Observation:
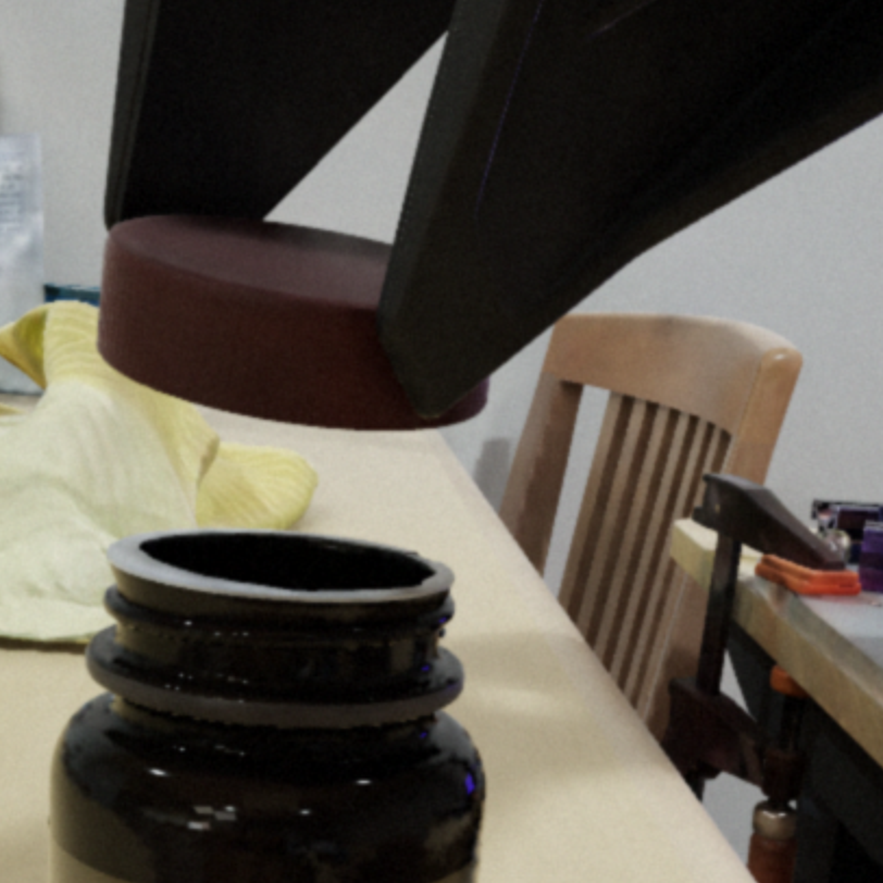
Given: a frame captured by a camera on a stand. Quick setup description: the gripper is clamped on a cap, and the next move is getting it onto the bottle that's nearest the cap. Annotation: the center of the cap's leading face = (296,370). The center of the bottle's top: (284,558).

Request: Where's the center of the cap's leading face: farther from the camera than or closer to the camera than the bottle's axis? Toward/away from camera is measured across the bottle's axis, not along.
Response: farther
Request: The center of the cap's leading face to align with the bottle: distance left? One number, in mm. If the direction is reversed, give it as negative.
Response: 0
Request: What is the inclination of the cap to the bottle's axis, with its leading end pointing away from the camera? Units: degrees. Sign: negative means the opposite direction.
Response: 10
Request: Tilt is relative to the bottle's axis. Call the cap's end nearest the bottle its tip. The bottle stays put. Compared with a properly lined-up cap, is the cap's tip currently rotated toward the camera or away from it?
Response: The tip is rotated 10° away from the camera.
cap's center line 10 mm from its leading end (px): (306,274)
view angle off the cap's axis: 76 deg
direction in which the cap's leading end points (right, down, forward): [-0.18, 0.87, 0.45]
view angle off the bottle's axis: 80 deg
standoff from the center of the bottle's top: 19 mm
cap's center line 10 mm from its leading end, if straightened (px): (301,271)
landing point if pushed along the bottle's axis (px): (288,546)
